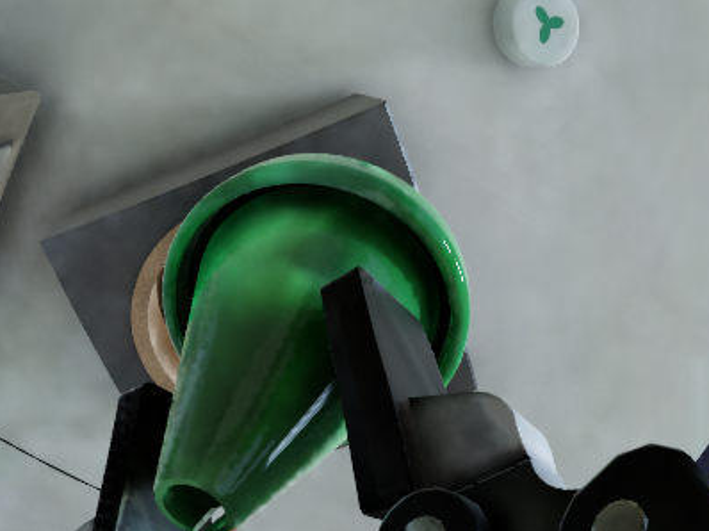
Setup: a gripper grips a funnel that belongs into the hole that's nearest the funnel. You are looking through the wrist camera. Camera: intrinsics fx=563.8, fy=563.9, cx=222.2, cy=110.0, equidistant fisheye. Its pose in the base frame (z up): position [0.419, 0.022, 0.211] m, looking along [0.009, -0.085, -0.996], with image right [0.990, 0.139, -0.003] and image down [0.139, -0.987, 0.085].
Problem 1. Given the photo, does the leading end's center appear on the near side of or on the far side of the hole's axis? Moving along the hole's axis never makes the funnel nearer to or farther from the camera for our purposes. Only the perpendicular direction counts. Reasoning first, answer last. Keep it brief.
Leading end at [316, 301], hole at [265, 323]
Gap along the axis ≈ 35.3 mm
Pushed straight in, it lands at [297, 251]
Its miss has a component of 61.6 px to the near side
Scale that way ≈ 3.06 px/mm
Offset = 61.6 / 3.06 = 20.1 mm
Final answer: Near side

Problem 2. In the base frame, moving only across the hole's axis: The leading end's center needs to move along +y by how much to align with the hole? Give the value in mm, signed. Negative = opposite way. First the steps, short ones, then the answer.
Move right ≈ -14.2 mm, along [0.93, 0.38, 0.00]
Move to the far side ≈ 20.1 mm, along [0.38, -0.93, 0.00]
y: -14.2 × 0.38 + 20.1 × -0.93 = -24.1 mm
Final answer: -24.1

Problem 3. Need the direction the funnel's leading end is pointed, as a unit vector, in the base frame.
[0.36, 0.07, -0.93]

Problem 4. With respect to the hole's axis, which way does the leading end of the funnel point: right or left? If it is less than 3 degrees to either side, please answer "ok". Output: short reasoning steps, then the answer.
Leading end at [316, 301]
50 mm back along its center line: [243, 428]
If it were straight, that would be at [364, 430]
The difference has a component of 117.6 px left
At about 6.6 px/mm, that's 117.6 / 6.6 = 17.8 mm
Its rear end leans asin(17.8 / 50) = 21° that way, so its leading end points right
Final answer: Right

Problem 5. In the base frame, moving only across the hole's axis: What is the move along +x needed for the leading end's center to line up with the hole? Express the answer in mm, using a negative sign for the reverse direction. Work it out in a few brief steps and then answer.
Move right ≈ -14.2 mm, along [0.93, 0.38, 0.00]
Move to the far side ≈ 20.1 mm, along [0.38, -0.93, 0.00]
x: -14.2 × 0.93 + 20.1 × 0.38 = -5.6 mm
Final answer: -5.6

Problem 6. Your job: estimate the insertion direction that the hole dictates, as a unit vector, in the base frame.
[0.00, 0.00, -1.00]
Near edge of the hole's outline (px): [237, 215]
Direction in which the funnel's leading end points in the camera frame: [0.37, -0.10, 0.93]
